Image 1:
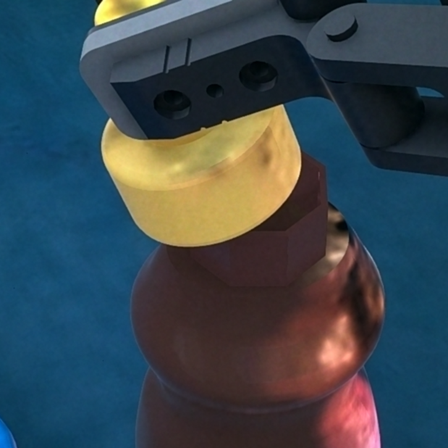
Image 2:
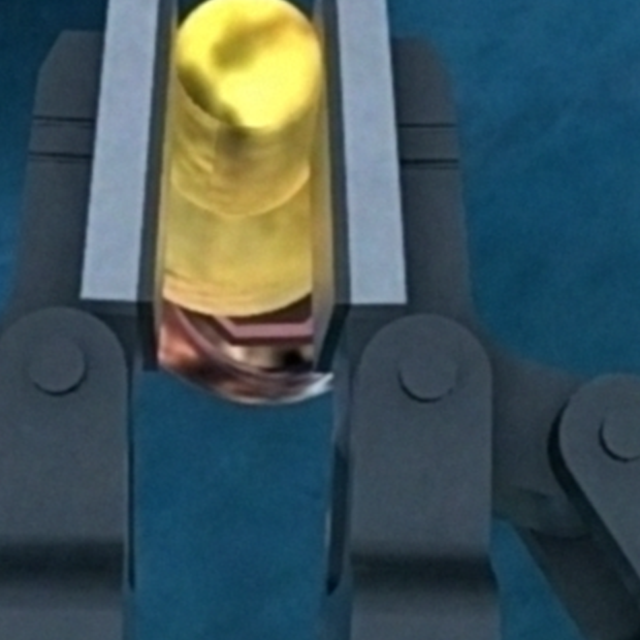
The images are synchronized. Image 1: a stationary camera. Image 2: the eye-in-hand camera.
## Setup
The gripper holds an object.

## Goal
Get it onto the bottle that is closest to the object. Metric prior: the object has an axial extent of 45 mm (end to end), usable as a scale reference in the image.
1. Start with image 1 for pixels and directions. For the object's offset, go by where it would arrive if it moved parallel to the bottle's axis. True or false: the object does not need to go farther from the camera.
False
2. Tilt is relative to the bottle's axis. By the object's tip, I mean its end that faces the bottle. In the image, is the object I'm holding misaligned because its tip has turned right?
Yes
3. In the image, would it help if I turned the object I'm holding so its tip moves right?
No
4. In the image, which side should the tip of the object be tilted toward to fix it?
Left
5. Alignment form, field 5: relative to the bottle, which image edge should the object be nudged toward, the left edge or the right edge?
Right edge
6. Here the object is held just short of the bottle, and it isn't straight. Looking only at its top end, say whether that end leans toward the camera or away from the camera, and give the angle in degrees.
Away from the camera, 2.5°
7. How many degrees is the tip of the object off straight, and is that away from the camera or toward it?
2.5°, toward the camera
